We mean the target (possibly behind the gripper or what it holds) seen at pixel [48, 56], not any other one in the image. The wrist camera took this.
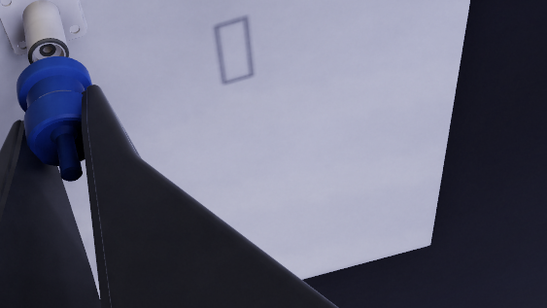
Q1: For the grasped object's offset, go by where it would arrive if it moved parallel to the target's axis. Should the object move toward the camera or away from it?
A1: away
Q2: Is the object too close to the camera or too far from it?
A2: Too close
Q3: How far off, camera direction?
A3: 1.9 mm too close to the camera.
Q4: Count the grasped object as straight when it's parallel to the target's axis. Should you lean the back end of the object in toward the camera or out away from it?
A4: toward
